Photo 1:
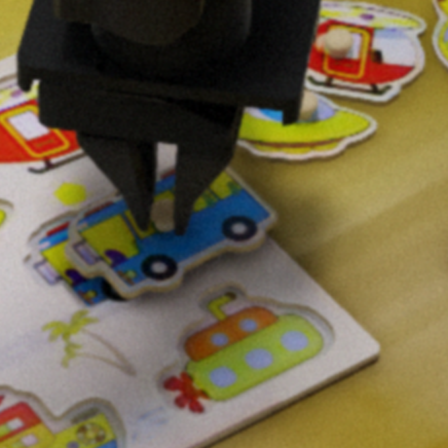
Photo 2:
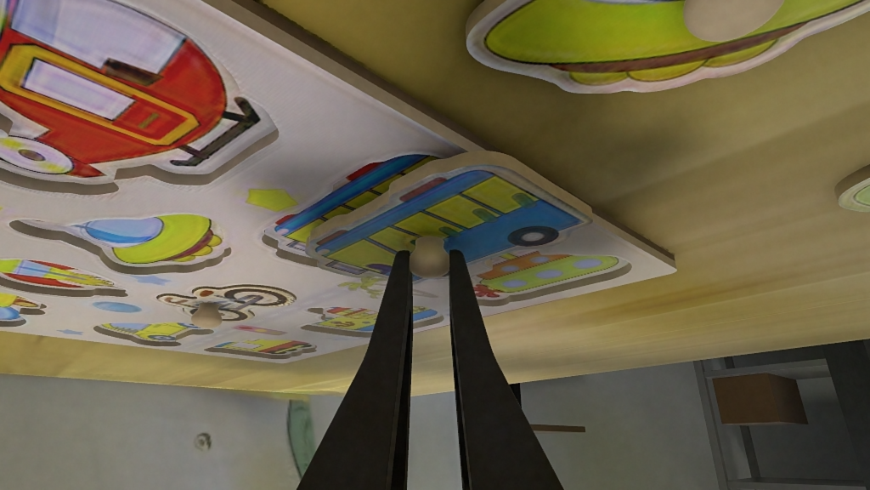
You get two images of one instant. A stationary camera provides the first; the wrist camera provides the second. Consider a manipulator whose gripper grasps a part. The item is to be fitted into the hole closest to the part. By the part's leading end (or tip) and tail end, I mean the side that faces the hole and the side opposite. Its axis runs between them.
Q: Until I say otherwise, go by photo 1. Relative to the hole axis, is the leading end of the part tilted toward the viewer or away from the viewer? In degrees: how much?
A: 0 deg

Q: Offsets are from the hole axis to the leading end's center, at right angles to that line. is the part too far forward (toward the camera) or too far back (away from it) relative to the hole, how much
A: too far back, 2 mm

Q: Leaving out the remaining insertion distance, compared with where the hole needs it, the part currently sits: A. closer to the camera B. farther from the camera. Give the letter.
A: B
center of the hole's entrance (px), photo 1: x=126, y=241
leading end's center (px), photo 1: x=165, y=232
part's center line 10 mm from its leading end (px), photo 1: x=166, y=214
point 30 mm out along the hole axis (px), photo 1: x=126, y=186
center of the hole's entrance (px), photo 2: x=383, y=232
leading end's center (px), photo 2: x=431, y=232
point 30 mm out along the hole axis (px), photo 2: x=379, y=334
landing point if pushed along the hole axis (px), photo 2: x=431, y=224
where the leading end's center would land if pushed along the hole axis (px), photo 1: x=165, y=236
